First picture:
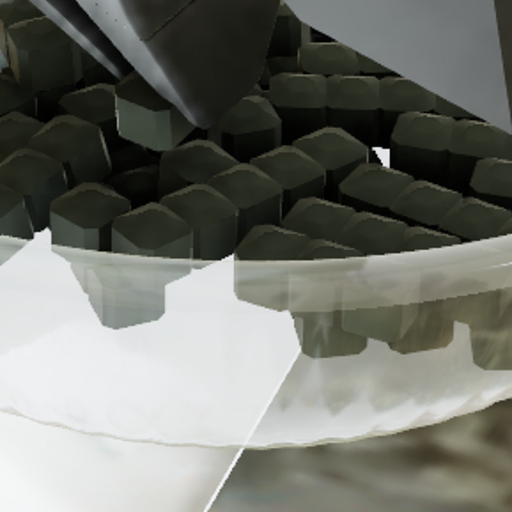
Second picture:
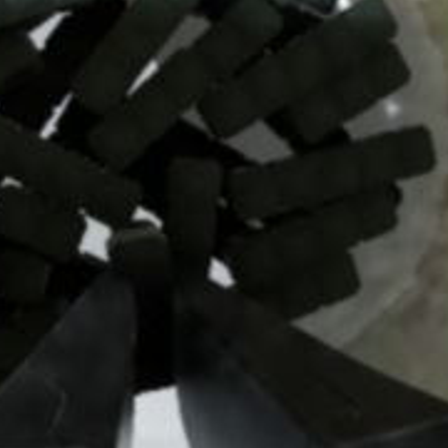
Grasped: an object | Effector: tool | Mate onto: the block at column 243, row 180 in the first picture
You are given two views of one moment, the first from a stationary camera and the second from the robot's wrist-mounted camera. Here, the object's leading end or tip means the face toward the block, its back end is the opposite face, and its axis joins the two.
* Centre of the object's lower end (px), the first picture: (191, 95)
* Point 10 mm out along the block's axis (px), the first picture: (245, 116)
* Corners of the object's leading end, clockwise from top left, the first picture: (111, 132), (214, 38), (268, 58), (166, 155)
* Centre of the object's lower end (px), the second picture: (145, 302)
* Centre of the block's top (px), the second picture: (185, 273)
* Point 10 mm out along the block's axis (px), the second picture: (194, 284)
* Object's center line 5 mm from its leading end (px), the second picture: (149, 313)
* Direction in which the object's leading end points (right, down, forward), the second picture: [-0.03, -0.09, 1.00]
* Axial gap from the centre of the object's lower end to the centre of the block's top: 10.9 mm
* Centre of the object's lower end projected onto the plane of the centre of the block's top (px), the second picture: (140, 288)
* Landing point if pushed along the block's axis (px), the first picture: (190, 164)
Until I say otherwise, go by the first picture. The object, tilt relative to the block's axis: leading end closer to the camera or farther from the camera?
Farther
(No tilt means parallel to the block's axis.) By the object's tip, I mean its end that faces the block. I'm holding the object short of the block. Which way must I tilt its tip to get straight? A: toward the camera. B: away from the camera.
A
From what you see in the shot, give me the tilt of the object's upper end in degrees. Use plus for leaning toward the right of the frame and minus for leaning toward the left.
-3°
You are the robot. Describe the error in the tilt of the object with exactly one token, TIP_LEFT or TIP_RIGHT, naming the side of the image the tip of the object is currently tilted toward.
TIP_RIGHT
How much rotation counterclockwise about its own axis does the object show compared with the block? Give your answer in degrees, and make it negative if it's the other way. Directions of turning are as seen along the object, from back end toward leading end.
+18
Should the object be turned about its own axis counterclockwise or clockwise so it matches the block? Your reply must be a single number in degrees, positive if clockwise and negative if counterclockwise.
+18
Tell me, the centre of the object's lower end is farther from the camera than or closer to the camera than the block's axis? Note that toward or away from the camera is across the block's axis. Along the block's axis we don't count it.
Farther
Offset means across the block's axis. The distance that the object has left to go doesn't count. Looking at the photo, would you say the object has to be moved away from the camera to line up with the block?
No
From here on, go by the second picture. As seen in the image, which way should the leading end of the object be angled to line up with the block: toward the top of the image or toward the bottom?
bottom
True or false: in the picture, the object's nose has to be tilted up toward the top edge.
False
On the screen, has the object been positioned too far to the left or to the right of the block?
It has been positioned too far to the left.
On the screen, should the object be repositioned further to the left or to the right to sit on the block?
It should be repositioned further to the right.
